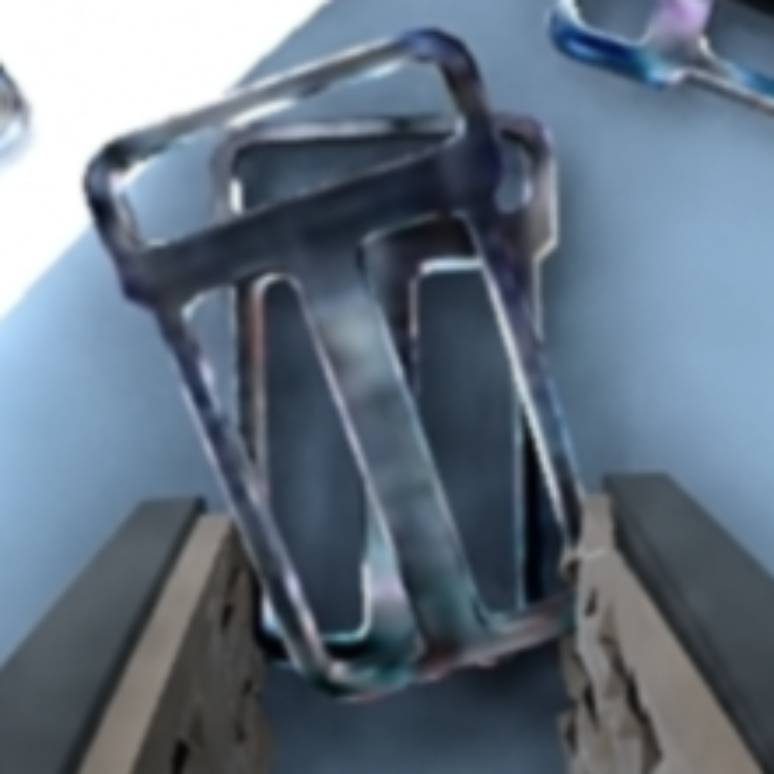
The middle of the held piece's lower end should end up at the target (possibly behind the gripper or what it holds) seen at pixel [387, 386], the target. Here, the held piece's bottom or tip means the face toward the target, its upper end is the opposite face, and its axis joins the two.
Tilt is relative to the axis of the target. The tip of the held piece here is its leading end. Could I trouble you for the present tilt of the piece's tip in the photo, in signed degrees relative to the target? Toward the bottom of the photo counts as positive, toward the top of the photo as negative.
-14.8°
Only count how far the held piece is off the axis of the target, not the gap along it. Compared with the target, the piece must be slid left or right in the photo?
Right
